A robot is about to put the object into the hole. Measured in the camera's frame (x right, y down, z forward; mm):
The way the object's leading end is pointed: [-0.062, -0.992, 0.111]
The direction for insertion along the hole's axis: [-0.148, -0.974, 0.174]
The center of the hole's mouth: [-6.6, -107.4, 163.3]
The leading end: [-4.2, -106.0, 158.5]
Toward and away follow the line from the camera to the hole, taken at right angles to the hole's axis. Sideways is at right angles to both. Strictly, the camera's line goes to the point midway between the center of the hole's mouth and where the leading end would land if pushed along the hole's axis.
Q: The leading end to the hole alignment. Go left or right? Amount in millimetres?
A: left, 2.5 mm
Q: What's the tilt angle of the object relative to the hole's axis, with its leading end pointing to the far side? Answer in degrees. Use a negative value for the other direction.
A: -3
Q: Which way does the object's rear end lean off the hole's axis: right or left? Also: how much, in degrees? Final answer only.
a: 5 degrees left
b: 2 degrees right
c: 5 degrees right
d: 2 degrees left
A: a
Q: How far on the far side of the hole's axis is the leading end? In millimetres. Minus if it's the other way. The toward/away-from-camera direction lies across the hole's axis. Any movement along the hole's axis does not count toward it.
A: -4.2
